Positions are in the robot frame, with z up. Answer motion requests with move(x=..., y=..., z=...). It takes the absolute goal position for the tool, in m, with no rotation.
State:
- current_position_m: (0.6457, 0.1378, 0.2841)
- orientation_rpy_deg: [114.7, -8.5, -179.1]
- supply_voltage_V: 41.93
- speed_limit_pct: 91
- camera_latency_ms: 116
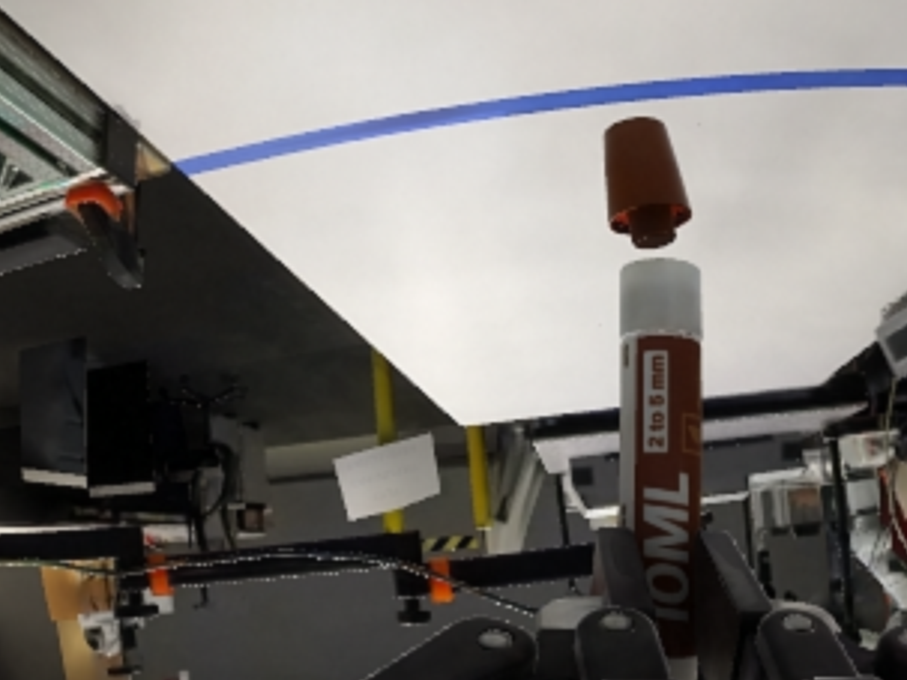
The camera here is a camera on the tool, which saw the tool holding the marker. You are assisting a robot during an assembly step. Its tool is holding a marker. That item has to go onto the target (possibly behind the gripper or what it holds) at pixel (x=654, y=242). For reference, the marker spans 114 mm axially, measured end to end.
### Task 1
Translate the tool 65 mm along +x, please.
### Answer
move(x=0.7107, y=0.1378, z=0.2841)
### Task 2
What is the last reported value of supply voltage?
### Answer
41.93 V
